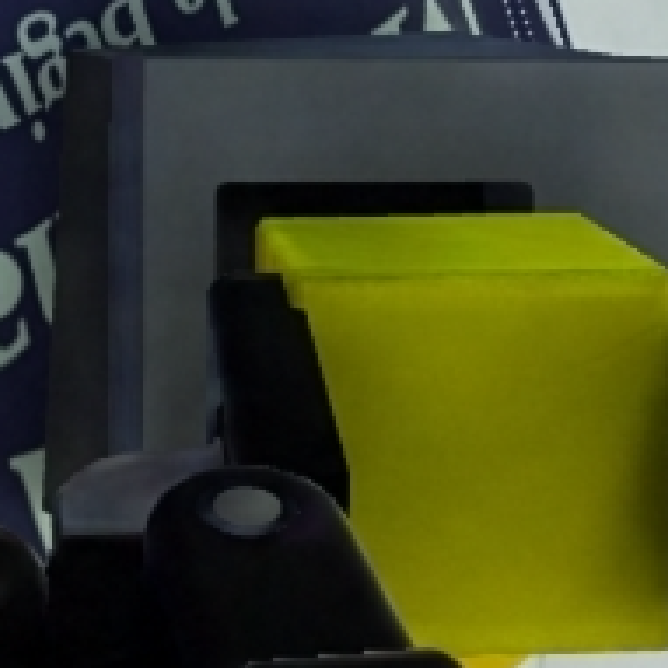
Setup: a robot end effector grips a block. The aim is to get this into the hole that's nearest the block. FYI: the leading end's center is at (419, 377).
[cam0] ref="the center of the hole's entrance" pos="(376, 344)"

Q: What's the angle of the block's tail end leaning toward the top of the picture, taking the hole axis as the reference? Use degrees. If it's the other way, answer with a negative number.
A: -5

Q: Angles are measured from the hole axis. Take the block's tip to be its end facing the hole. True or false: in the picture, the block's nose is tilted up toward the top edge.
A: True

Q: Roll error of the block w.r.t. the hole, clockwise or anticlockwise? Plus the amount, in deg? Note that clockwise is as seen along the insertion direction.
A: 1 degree anticlockwise

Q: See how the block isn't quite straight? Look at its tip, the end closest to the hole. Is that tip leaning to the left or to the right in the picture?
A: Right

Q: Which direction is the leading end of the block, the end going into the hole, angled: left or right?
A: right

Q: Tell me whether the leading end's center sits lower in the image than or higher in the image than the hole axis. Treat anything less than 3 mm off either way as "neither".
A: neither

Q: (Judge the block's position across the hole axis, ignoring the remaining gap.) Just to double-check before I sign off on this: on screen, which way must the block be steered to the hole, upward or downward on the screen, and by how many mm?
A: Upward, 1.9 mm
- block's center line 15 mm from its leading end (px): (451, 419)
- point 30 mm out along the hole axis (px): (456, 390)
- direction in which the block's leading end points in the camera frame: [-0.05, -0.04, 1.00]
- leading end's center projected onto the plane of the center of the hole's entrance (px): (397, 364)
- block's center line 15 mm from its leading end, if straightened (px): (462, 402)
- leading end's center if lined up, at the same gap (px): (397, 357)
